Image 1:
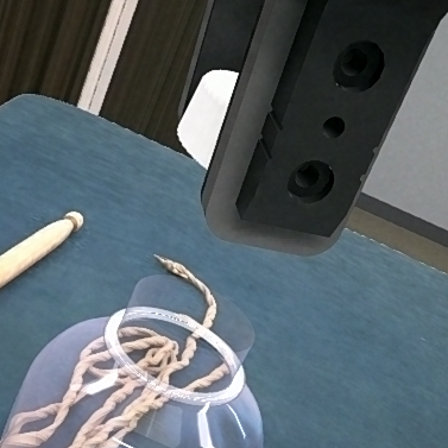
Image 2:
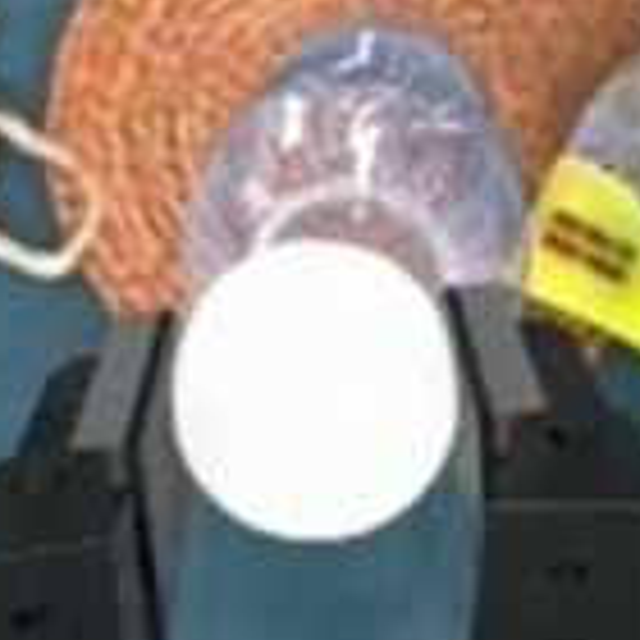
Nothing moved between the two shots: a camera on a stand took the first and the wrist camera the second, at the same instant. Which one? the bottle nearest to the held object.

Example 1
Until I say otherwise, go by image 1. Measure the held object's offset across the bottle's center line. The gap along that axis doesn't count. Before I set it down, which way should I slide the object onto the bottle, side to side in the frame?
Right

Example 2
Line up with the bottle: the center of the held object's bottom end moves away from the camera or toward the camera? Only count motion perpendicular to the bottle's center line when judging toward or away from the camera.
Toward

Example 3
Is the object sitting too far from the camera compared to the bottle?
Yes

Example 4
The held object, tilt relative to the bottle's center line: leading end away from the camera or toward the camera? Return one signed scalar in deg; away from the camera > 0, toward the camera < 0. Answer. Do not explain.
2

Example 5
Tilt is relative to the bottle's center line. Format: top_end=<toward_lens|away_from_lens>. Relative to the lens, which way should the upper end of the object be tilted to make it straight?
top_end=away_from_lens

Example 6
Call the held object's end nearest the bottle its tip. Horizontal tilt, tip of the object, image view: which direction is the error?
Left

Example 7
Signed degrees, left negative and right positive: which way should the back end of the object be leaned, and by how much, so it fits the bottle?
-3°

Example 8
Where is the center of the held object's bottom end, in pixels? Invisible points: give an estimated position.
(257, 168)

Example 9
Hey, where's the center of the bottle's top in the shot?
(176, 350)

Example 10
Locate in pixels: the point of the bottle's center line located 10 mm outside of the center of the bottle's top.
(196, 310)

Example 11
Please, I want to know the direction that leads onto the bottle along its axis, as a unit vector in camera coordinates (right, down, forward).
[-0.37, 0.79, 0.49]

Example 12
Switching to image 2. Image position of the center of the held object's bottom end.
(315, 375)

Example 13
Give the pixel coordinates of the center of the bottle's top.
(350, 287)

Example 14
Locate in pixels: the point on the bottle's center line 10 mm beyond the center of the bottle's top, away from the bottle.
(348, 305)

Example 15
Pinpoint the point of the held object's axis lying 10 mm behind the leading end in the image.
(314, 399)

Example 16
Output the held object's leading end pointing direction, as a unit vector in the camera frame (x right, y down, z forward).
[-0.03, -0.10, 0.99]

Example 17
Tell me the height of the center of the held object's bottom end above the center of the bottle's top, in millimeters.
39 mm

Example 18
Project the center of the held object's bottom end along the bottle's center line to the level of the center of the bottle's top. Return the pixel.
(331, 292)

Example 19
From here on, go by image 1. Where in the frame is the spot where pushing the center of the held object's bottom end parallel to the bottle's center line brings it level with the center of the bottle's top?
(173, 342)

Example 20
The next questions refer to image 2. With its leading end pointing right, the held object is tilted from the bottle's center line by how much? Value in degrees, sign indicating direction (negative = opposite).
-3

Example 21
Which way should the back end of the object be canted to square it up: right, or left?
It should be canted left.

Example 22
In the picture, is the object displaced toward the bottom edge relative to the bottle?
Yes

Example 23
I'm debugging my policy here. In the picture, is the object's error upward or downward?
Downward
